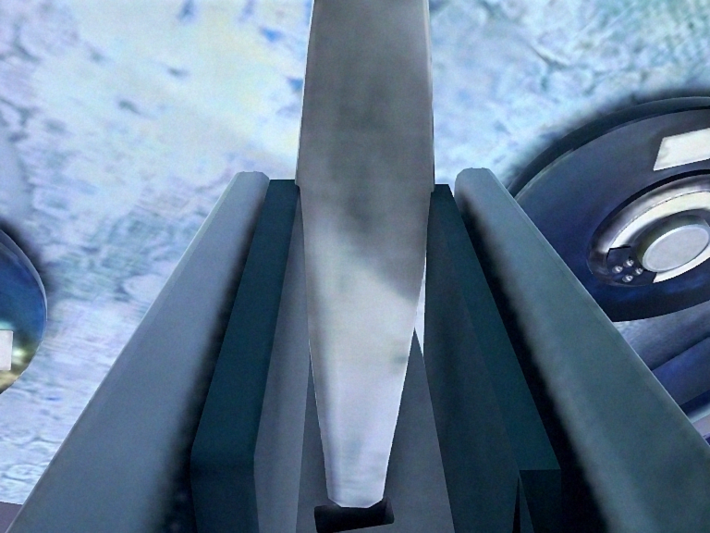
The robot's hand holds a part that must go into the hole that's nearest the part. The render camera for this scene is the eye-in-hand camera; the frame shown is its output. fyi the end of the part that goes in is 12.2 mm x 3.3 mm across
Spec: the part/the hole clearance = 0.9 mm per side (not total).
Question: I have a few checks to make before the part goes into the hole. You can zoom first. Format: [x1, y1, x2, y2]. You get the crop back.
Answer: [270, 303, 500, 533]
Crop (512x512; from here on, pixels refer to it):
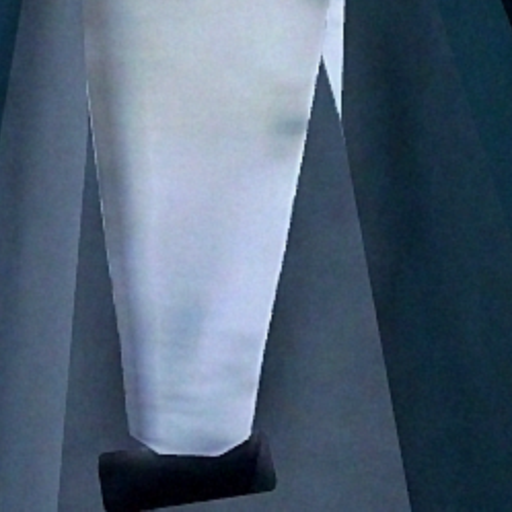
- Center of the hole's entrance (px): x=187, y=472
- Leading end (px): x=189, y=440
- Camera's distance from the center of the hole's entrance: 13.7 cm
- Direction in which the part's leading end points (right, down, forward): [-0.01, 0.66, 0.75]
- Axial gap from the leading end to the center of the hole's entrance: 2.3 mm
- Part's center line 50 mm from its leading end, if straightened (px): x=249, y=77
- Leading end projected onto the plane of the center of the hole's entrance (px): x=187, y=452
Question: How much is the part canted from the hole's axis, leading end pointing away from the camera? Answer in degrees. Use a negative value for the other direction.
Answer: -0.5
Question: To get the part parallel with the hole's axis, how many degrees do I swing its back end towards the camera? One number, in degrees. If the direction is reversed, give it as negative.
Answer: 0.5
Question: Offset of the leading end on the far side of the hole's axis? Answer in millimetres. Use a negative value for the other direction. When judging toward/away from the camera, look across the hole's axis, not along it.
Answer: 1.6
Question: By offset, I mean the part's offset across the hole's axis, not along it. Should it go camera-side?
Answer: Yes.
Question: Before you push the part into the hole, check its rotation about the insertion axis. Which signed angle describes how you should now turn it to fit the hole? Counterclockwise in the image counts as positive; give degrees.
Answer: +11.8°
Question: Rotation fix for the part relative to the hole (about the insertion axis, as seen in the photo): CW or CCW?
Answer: CCW
